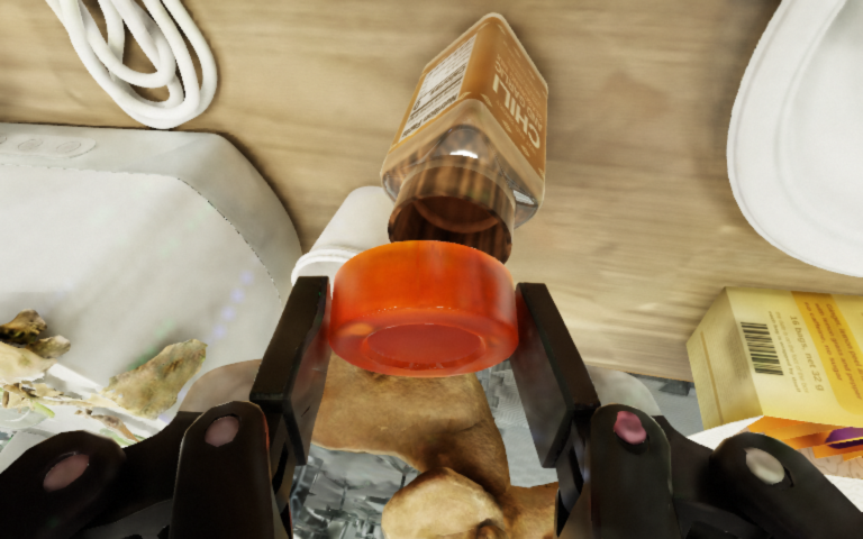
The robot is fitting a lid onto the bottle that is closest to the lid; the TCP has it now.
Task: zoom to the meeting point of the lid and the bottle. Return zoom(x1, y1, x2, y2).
zoom(250, 70, 590, 410)
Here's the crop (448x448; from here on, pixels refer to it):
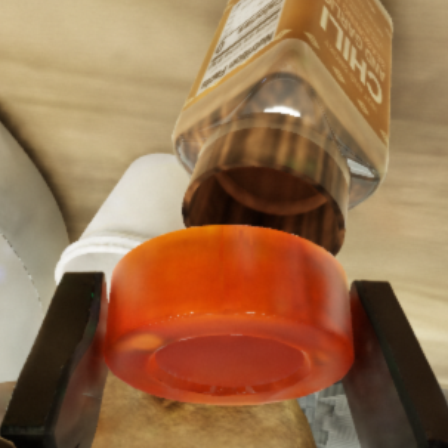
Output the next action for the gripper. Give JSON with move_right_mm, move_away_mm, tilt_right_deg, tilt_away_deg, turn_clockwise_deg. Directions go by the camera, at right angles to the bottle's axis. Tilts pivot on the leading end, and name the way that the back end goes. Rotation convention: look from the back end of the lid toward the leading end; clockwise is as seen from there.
{"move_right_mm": 3.2, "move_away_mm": 5.8, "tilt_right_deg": -12, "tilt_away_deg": -7, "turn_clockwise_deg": 0}
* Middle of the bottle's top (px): (261, 226)
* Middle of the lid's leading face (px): (230, 292)
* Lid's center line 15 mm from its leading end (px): (229, 367)
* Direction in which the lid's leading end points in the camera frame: [0.00, -0.85, 0.53]
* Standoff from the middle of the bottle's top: 24.2 mm
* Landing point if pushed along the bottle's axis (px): (252, 205)
